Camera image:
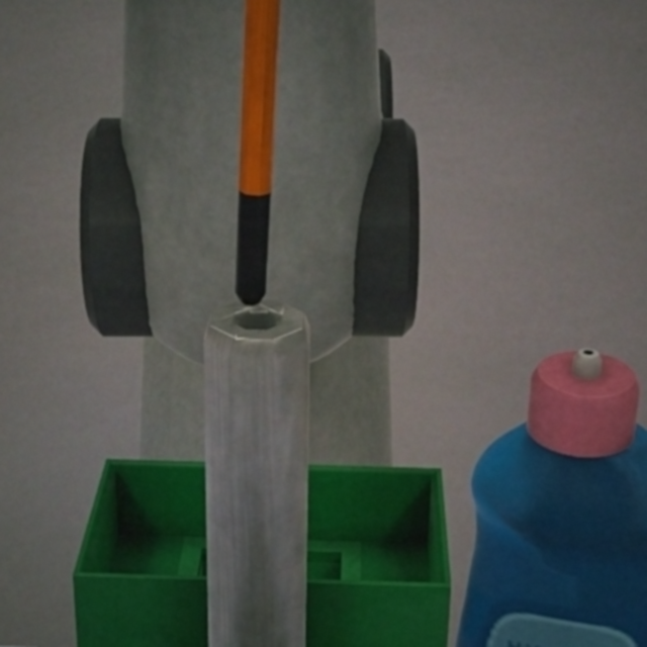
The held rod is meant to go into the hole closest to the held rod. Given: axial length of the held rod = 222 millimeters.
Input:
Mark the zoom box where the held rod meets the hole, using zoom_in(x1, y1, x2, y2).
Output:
zoom_in(160, 200, 340, 380)
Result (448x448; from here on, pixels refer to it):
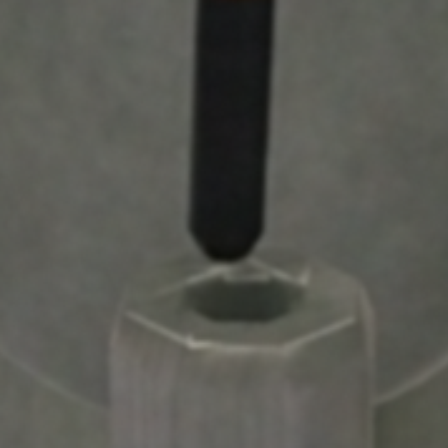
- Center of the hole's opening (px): (243, 294)
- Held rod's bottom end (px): (225, 255)
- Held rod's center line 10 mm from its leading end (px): (230, 155)
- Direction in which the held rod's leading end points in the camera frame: [-0.06, 0.90, 0.43]
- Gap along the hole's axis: 3.0 mm
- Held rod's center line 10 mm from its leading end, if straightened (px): (225, 156)
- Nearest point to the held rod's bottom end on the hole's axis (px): (243, 265)
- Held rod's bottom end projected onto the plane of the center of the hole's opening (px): (226, 285)
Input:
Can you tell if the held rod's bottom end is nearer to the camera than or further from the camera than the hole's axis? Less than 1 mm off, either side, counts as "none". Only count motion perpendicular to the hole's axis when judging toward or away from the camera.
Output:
Further
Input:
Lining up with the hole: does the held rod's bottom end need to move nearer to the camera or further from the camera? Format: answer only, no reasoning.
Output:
Nearer
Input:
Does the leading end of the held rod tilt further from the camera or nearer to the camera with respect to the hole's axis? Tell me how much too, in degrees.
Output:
1° nearer
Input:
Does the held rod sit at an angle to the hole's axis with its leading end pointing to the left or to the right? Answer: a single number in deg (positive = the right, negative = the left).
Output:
-2
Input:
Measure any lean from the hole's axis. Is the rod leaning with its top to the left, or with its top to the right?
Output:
Top to the right
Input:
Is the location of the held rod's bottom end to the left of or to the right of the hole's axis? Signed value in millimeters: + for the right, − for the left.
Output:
-1.6
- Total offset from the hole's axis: 2.6 mm
